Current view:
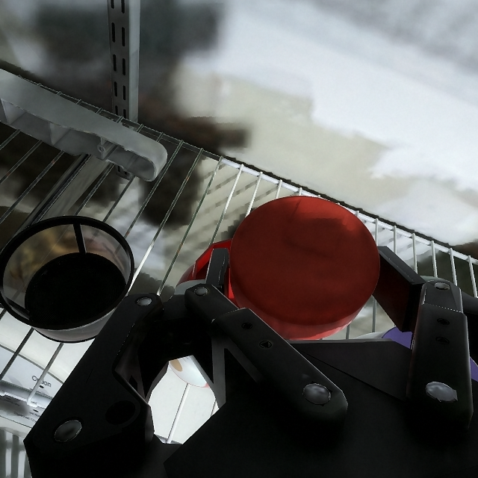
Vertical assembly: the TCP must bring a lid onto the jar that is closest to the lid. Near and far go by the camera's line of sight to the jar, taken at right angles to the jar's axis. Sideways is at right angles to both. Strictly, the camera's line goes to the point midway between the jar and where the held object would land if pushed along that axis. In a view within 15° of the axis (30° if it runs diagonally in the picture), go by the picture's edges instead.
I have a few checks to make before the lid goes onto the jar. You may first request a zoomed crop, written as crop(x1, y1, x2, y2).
crop(180, 220, 430, 470)
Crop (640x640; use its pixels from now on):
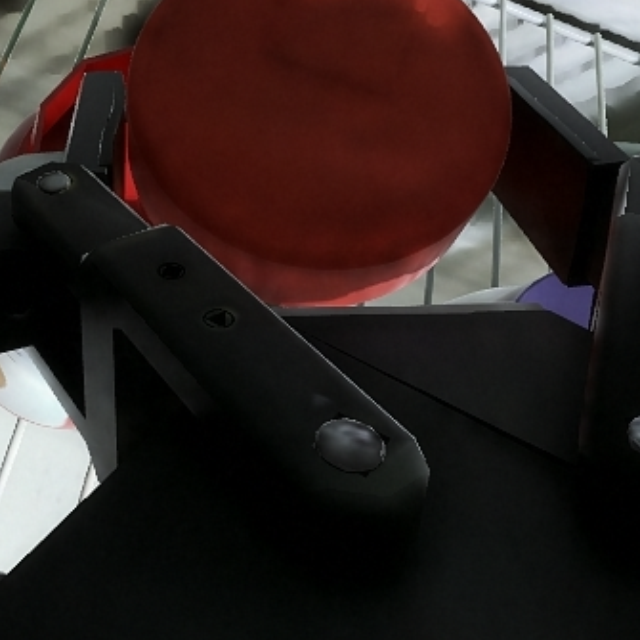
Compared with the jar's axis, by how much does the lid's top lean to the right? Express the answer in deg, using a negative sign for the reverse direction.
-12
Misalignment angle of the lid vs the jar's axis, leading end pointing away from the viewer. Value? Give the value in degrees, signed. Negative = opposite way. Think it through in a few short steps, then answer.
Leading end at x=300, y=139
20 mm back along its center line: x=314, y=87
If it were straight, that would be at x=346, y=86
The difference has a component of 16.7 px toward the viewer
At about 4.61 px/mm, that's 16.7 / 4.61 = 3.6 mm
Its top leans asin(3.6 / 20) = 10° that way, so its leading end points away from the viewer
=> 10
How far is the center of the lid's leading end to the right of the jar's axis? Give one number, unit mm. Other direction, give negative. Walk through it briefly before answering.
Leading end at x=300, y=139, jar at x=167, y=158
Gap along the axis ≈ 27.0 mm
Pushed straight on, it lands at x=250, y=196
Its miss has a component of 88.6 px to the right
Scale that way ≈ 4.8 px/mm
Offset = 88.6 / 4.8 = 18.5 mm
=> 18.5
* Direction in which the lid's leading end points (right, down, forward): [0.03, 0.52, 0.85]
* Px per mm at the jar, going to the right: 4.8
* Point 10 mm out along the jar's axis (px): x=181, y=137
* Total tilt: 16 degrees
